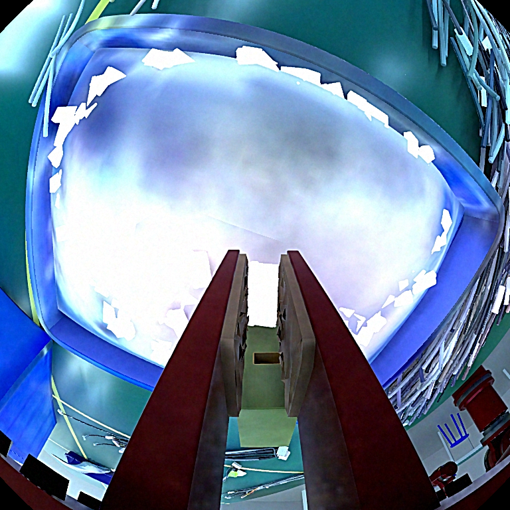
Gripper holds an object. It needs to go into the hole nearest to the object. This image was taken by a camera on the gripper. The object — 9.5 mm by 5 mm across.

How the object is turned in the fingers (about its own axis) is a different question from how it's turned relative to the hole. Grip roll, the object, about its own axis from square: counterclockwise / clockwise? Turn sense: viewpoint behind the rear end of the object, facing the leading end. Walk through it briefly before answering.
Across its leading end, its midline runs from [248, 322] to [276, 326]
Square in the fingers, that would run from [248, 324] to [277, 324]
So it's rolled about 16° clockwise
=> Clockwise

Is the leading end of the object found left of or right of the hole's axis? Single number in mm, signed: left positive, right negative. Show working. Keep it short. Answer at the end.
Leading end at [262, 324], hole at [267, 358]
Gap along the axis ≈ 20.0 mm
Pushed straight in, it lands at [261, 364]
Its miss has a component of 5.8 px left
Scale that way ≈ 2.6 px/mm
Offset = 5.8 / 2.6 = 2.2 mm
=> 2.2

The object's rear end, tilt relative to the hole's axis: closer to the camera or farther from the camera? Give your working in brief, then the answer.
If it were straight, the object would be seen about 51° from end-on
It's seen about 63° from end-on
Its rear end leans 63 - 51 = 12° farther from the camera, so its leading end points closer to the camera
=> Farther

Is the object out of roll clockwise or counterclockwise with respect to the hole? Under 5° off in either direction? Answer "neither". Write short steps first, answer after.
Across its leading end, its midline runs from [248, 322] to [276, 326]
Matched to the hole, that would run from [248, 324] to [277, 324]
So it's rolled about 17° clockwise
=> Clockwise

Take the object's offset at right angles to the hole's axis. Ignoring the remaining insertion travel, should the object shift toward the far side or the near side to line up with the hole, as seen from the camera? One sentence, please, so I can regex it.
It should shift toward the far side.

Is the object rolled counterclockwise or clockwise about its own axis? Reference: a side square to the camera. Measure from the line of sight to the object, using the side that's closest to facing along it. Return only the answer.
Clockwise
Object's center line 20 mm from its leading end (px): [264, 265]
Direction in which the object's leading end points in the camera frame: [-0.01, 0.98, 0.18]
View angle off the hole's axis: 43°
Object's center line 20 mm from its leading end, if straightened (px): [263, 269]
